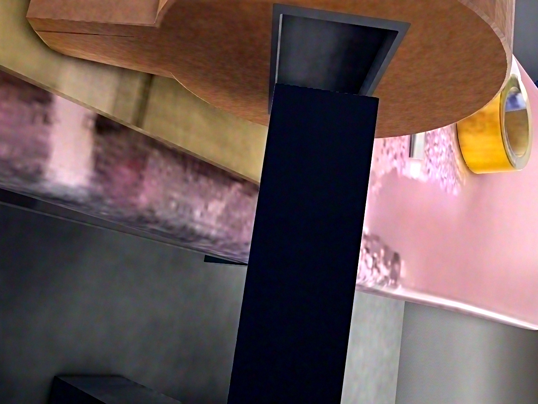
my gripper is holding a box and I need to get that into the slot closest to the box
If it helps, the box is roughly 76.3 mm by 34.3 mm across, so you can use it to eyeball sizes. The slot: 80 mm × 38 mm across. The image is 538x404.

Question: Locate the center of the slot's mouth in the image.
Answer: (323, 79)

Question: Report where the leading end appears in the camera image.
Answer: (315, 121)

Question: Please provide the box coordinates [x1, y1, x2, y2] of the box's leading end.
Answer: [271, 81, 379, 147]

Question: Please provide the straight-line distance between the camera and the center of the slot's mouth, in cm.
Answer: 19.8 cm

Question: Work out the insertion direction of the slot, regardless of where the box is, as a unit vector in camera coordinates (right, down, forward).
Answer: [0.15, -0.97, 0.20]

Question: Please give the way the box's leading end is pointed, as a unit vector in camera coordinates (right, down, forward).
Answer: [0.15, -0.98, 0.10]

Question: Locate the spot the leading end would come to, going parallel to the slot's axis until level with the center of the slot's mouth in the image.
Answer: (320, 85)

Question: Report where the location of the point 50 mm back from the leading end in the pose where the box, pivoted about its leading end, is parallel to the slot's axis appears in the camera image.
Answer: (298, 243)

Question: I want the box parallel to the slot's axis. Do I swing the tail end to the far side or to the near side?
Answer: Near side

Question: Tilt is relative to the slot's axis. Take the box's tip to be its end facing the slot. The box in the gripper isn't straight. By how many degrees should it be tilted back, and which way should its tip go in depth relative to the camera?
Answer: 5.6°, tip away from the camera

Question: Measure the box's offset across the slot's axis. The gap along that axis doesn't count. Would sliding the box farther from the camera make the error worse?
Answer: Yes

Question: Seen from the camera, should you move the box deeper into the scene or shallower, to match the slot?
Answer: Shallower

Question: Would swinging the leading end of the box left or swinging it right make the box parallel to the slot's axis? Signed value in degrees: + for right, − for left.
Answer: -0.2

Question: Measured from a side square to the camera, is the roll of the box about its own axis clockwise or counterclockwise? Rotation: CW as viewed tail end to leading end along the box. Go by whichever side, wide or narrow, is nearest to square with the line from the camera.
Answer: Clockwise
